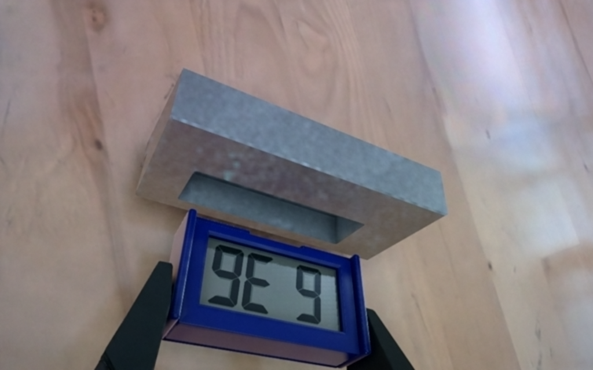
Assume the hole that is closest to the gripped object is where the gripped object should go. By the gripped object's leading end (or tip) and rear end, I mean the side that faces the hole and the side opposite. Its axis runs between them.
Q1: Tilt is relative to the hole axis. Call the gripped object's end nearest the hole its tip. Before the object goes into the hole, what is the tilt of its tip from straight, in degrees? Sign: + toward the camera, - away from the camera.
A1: -6°

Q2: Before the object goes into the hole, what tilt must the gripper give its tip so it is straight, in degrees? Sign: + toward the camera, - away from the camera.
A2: +6°

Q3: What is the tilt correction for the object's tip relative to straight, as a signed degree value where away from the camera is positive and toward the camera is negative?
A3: -6°

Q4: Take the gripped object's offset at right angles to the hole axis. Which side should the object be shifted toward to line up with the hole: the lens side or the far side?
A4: the lens side

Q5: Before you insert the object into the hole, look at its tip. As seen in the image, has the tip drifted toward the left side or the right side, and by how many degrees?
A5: The left side, 2 degrees

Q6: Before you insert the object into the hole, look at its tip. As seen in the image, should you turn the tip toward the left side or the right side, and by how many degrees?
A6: The right side, 2 degrees

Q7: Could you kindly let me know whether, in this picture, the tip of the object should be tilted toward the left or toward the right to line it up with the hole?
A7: The tip should be tilted toward the right.
